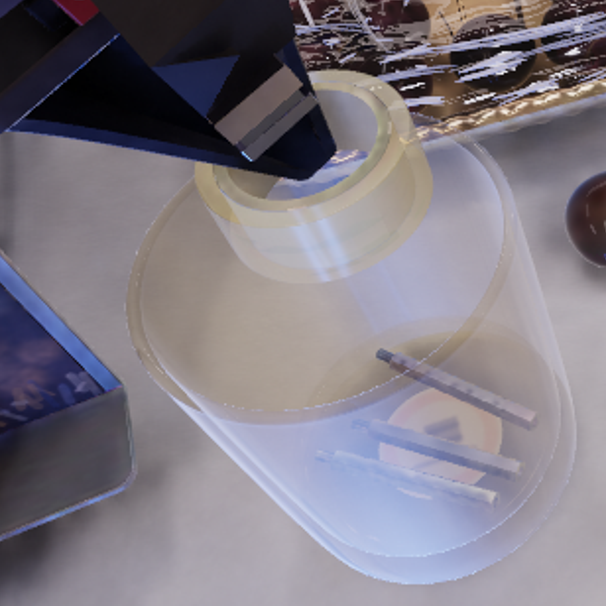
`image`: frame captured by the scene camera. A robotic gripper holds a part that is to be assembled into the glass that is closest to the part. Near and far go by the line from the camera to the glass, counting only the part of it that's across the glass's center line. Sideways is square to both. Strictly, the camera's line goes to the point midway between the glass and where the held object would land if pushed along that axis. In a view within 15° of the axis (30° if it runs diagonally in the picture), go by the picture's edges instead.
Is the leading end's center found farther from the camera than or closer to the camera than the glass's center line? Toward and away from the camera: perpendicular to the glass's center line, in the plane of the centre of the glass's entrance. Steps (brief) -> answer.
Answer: Leading end at (331, 202), glass at (322, 247)
Gap along the axis ≈ 4.4 mm
Pushed straight in, it lands at (339, 216)
Its miss has a component of 20.2 px farther from the camera
Scale that way ≈ 3.58 px/mm
Offset = 20.2 / 3.58 = 5.6 mm
=> Farther

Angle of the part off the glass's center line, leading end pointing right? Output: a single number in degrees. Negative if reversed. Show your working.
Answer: Leading end at (331, 202)
10 mm back along its center line: (315, 168)
If it were straight, that would be at (314, 169)
The difference has a component of 1.1 px right
At about 5.32 px/mm, that's 1.1 / 5.32 = 0.2 mm
Its top leans asin(0.2 / 10) = 1° that way, so its leading end points left
=> -1

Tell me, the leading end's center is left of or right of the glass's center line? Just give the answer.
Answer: Right

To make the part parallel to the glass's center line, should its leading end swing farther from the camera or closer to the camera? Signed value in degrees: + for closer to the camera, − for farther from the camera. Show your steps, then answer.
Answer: If it were straight, the part would be seen about 46° from end-on
It's seen about 46° from end-on
Its top leans 46 - 46 = 0°
=> 0
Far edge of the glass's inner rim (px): (264, 138)
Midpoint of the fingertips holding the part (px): (301, 146)
